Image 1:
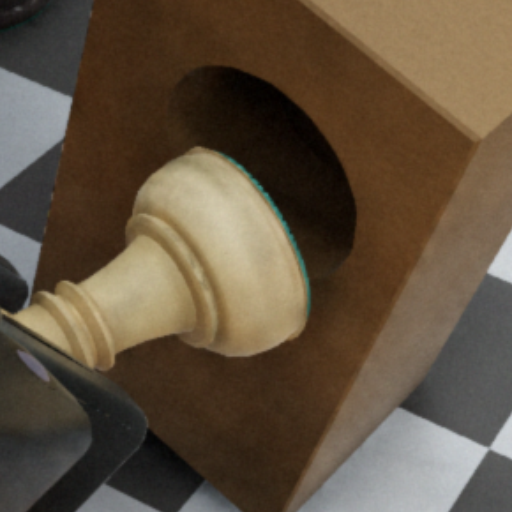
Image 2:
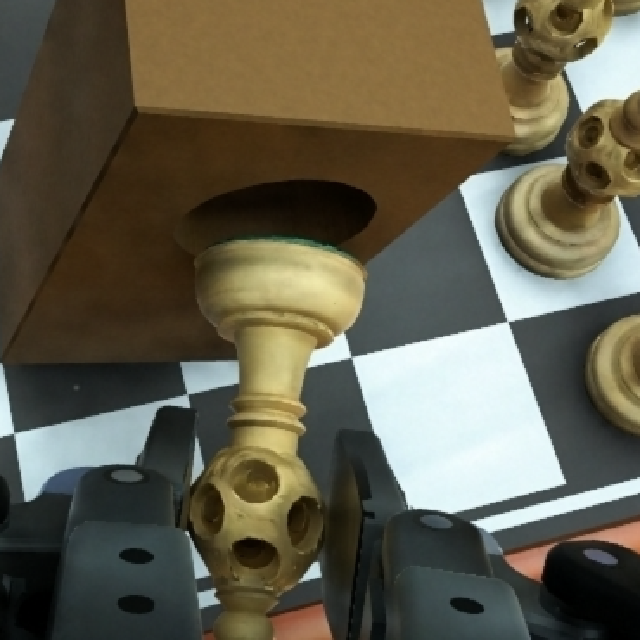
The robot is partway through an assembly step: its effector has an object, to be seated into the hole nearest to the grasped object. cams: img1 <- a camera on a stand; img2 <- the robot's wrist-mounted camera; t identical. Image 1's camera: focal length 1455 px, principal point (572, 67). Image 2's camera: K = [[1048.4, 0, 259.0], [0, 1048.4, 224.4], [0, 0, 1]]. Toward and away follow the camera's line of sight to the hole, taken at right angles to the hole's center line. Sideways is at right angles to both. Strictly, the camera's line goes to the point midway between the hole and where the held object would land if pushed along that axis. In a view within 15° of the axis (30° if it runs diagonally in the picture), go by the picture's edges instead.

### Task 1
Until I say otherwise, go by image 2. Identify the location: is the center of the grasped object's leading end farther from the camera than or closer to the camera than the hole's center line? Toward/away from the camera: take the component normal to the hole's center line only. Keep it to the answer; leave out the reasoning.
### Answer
Farther
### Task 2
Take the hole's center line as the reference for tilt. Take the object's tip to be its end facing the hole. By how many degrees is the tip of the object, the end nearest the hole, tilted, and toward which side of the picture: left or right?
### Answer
13° to the right
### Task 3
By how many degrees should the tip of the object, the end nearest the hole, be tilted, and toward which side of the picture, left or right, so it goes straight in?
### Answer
13° to the left
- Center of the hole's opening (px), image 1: (259, 175)
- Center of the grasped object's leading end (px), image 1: (248, 241)
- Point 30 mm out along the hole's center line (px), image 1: (91, 303)
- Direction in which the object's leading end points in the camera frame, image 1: [0.69, -0.38, 0.61]
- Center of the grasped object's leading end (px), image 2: (281, 265)
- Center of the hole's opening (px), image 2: (276, 225)
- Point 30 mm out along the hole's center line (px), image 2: (302, 404)
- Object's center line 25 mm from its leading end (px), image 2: (268, 410)
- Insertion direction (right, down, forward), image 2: [-0.13, -0.91, 0.39]
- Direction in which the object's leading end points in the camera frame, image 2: [0.09, -0.92, 0.38]
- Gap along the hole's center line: 3.8 mm
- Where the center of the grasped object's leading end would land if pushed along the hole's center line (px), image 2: (278, 244)
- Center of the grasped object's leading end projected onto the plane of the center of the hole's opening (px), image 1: (266, 226)
